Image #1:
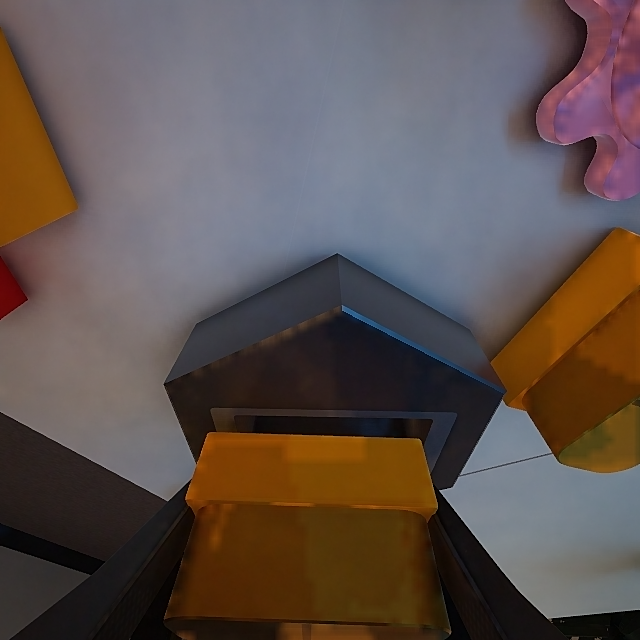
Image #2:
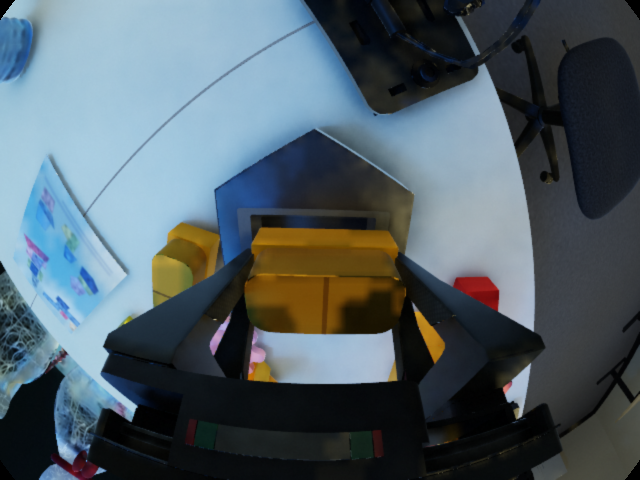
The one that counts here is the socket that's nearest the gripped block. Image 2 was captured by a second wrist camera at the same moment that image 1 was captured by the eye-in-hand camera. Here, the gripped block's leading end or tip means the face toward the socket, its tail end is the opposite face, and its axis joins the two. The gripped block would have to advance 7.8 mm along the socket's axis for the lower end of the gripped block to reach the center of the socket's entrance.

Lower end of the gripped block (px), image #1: (313, 462)
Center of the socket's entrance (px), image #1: (331, 445)
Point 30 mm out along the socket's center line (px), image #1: (333, 548)
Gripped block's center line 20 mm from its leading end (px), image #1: (310, 534)
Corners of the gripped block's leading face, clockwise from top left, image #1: (206, 431), (421, 438), (402, 488), (224, 482)
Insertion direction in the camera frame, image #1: [0.01, -0.60, 0.80]
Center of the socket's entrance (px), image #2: (312, 244)
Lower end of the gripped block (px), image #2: (323, 257)
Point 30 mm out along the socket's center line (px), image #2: (309, 276)
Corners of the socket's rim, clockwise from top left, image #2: (250, 214), (376, 217), (369, 272), (255, 268)
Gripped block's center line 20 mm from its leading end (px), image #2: (324, 279)
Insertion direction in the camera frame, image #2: [0.01, -0.42, 0.91]
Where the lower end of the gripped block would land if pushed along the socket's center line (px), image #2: (323, 250)
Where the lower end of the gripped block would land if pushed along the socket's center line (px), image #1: (314, 440)
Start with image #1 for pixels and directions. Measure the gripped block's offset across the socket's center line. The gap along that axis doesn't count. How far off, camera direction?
3 mm too close to the camera.
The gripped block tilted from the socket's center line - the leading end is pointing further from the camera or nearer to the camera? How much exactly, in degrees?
0 degrees
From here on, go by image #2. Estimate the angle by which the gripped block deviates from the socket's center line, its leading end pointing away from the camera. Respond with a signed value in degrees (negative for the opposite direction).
1
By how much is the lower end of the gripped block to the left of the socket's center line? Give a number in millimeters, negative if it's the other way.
-6
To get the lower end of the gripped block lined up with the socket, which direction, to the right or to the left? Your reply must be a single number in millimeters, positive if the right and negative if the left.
-6
